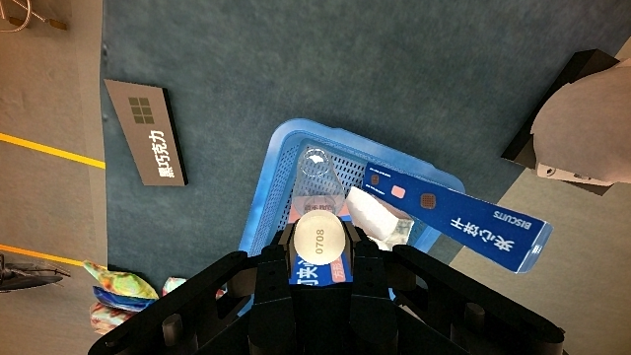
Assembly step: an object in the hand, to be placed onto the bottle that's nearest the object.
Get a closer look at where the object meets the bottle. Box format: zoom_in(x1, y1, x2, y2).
zoom_in(250, 170, 360, 280)
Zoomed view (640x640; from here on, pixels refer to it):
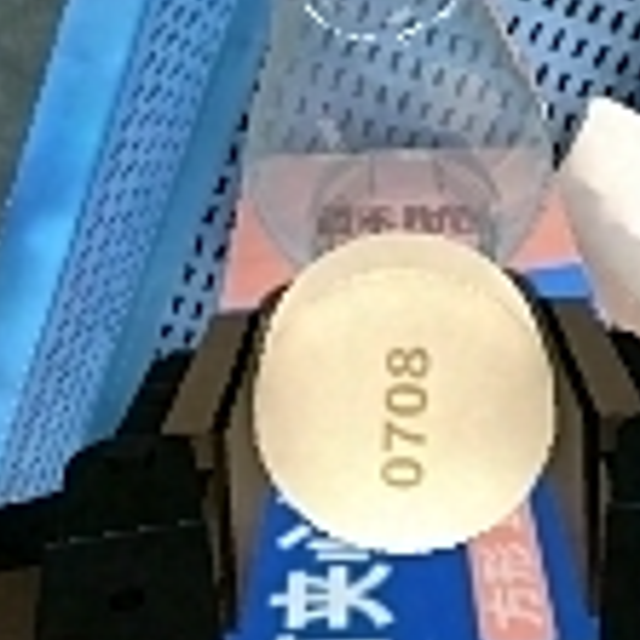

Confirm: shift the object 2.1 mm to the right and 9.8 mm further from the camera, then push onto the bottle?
No. Tilt the object's tail end 12.6° further from the camera, pivoting on its leading end. Then make that move, and guide it straight on.

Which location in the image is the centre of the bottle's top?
(409, 266)

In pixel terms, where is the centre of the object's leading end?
(402, 358)

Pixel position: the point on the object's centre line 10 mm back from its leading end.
(404, 393)

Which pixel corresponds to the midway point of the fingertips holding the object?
(403, 393)

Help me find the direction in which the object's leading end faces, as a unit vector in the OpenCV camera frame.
[0.00, -0.16, 0.99]

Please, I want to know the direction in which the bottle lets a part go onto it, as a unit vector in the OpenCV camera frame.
[-0.03, -0.37, 0.93]

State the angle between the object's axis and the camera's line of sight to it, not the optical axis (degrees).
24.6°

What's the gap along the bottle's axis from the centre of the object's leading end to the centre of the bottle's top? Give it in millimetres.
37.0 mm

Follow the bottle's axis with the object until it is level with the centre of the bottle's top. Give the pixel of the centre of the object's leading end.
(392, 215)
